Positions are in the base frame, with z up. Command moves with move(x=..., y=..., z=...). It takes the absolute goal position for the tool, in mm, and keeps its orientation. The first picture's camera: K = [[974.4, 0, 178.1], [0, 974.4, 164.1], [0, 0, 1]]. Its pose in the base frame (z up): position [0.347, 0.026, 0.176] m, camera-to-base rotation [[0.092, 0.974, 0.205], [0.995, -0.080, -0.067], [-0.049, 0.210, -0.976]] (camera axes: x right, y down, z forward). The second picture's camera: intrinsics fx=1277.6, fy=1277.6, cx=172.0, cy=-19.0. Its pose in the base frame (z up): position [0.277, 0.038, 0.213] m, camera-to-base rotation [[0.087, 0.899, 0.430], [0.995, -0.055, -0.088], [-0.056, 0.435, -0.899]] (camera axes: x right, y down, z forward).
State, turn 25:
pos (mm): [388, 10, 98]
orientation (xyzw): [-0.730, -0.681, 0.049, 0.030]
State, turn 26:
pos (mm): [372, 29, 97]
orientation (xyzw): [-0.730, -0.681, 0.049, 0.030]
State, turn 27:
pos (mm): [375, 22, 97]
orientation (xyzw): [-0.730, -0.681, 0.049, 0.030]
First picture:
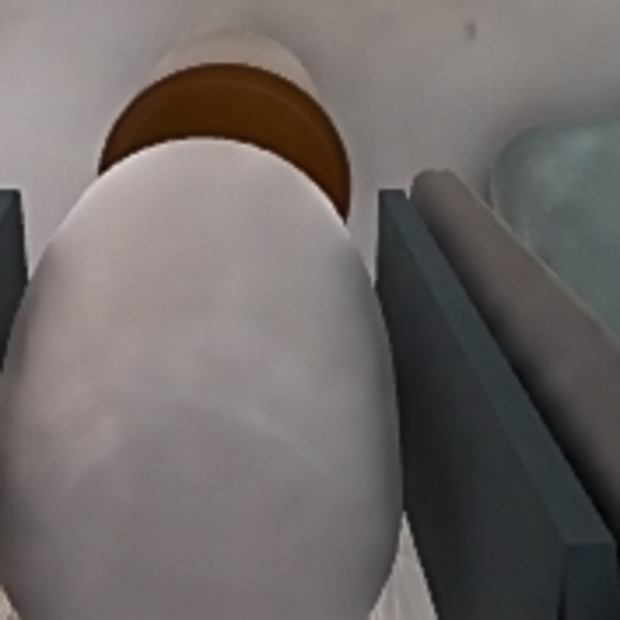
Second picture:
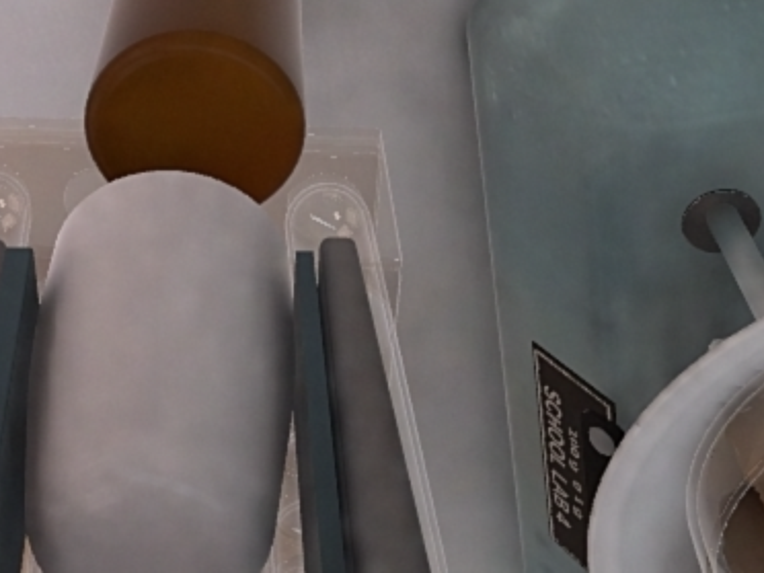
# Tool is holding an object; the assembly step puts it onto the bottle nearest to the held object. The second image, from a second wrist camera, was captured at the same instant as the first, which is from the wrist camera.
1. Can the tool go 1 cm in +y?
move(x=375, y=32, z=97)

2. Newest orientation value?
[-0.730, -0.681, 0.049, 0.030]

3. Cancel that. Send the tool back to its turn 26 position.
move(x=372, y=29, z=97)

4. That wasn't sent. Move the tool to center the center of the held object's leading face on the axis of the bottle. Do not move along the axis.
move(x=372, y=24, z=97)
